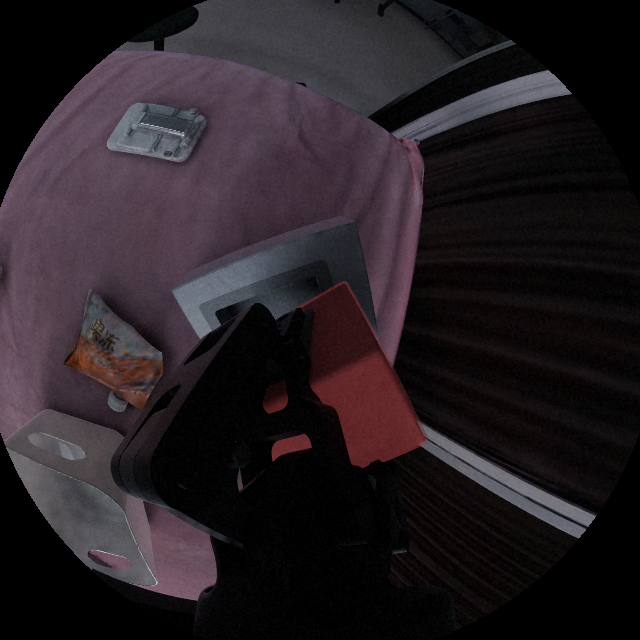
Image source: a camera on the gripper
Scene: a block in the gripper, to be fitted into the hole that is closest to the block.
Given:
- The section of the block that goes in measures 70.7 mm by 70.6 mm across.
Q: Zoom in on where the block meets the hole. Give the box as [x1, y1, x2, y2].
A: [130, 170, 440, 480]
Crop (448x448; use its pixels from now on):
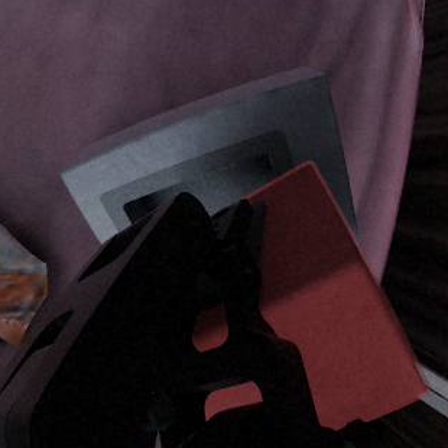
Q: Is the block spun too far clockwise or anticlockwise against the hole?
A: anticlockwise
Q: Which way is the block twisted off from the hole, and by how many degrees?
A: Counterclockwise, 14.5°
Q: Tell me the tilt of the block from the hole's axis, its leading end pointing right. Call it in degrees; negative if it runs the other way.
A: 4.9
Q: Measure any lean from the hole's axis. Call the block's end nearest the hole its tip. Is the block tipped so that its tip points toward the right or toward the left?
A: Its tip points toward the right.
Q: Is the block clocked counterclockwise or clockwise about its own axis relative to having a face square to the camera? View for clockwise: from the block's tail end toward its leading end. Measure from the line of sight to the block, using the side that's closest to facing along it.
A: Counterclockwise
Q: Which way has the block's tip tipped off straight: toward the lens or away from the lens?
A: Away from the lens, by 4.1°.
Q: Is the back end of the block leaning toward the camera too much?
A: Yes
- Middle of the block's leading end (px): [278, 260]
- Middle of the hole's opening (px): [219, 242]
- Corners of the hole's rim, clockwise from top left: [121, 204], [269, 152], [306, 272], [184, 309]
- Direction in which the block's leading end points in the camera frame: [-0.06, -0.45, 0.89]
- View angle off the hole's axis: 34.5°
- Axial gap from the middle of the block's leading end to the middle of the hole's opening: 18.5 mm
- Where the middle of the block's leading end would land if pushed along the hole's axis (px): [272, 237]
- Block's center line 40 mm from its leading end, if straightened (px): [296, 326]
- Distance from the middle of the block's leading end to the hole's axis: 26.4 mm
